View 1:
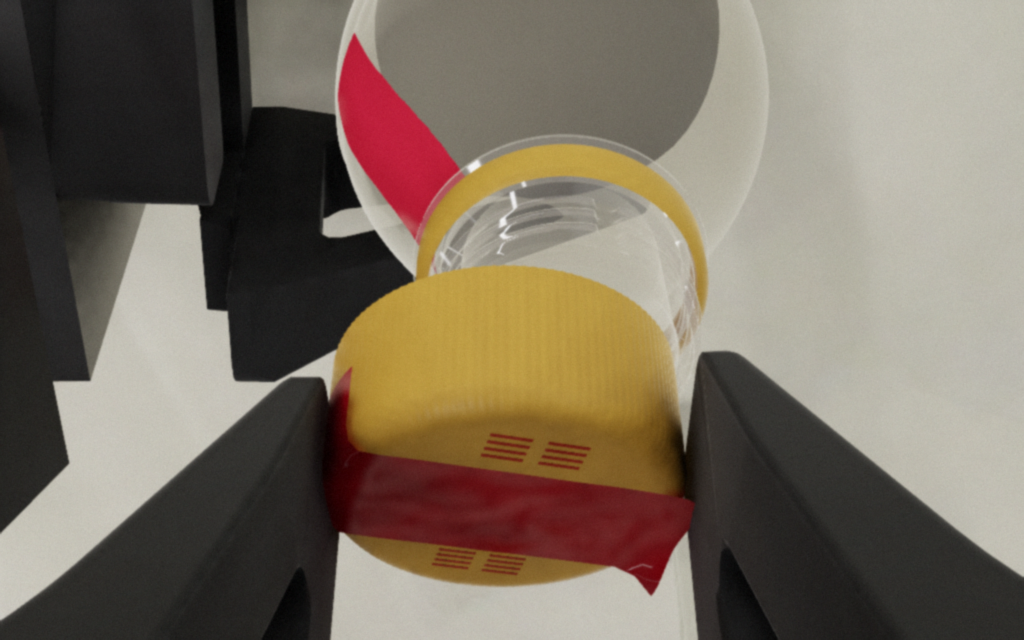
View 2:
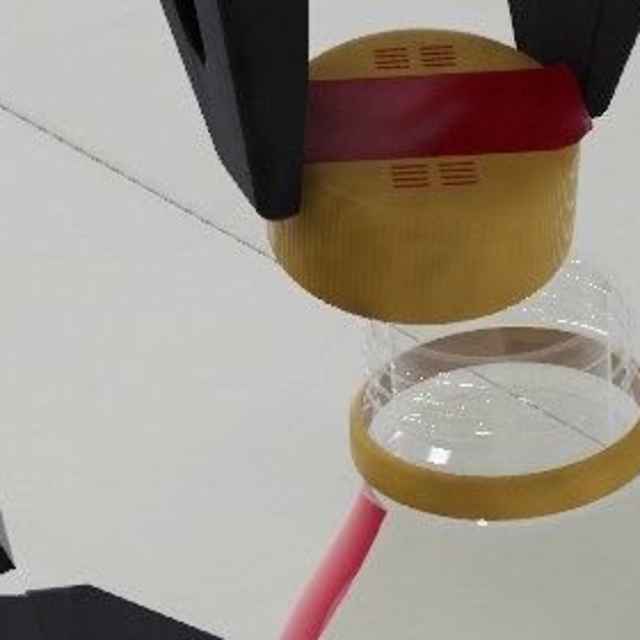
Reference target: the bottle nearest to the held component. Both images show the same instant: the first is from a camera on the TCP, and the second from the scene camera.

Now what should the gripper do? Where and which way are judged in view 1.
Swing the held component's back end 14 deg closer to the camera, pivoting on its leading end. Move the held component 5.7 mm right and 4.3 mm farther from the camera. Then slide it straight on.
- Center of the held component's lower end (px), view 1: (504, 382)
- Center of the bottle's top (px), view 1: (565, 363)
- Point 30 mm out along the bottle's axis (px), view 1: (576, 616)
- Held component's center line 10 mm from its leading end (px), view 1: (504, 479)
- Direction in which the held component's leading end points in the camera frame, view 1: [-0.01, -0.76, 0.65]
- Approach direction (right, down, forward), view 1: [0.02, -0.58, 0.81]
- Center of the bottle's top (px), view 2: (496, 297)
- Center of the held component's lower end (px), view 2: (419, 220)
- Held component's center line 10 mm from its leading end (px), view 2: (422, 139)
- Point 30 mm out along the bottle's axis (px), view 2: (476, 11)
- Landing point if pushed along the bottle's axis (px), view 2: (425, 293)
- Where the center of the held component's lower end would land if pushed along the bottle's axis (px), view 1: (505, 327)
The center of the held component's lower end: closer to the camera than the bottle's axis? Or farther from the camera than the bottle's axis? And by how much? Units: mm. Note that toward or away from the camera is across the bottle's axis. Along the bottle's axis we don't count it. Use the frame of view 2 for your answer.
2.1 mm farther
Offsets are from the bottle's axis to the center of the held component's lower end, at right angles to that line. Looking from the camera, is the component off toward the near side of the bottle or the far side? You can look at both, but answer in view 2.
Far side
